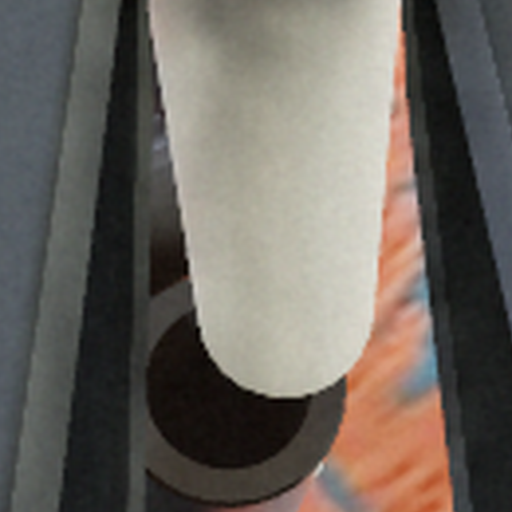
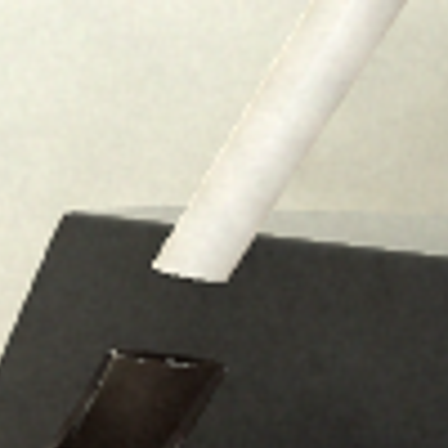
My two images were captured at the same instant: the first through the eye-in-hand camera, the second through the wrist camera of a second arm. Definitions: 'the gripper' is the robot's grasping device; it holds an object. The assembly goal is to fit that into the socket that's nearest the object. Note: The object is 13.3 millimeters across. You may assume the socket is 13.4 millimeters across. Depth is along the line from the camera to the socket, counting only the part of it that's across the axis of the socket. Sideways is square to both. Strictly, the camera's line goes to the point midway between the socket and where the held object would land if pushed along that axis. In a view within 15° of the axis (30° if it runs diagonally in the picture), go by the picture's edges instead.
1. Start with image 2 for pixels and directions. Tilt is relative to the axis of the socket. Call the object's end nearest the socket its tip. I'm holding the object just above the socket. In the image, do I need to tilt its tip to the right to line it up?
Yes
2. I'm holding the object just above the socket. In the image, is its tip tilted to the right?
No
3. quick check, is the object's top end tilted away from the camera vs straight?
no
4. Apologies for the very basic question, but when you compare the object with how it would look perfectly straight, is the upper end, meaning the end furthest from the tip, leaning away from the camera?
No
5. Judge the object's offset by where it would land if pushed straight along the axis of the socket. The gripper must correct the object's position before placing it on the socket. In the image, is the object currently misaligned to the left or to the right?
To the left
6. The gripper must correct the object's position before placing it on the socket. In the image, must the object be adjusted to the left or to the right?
To the right
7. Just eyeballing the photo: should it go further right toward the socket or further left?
It should go further right.
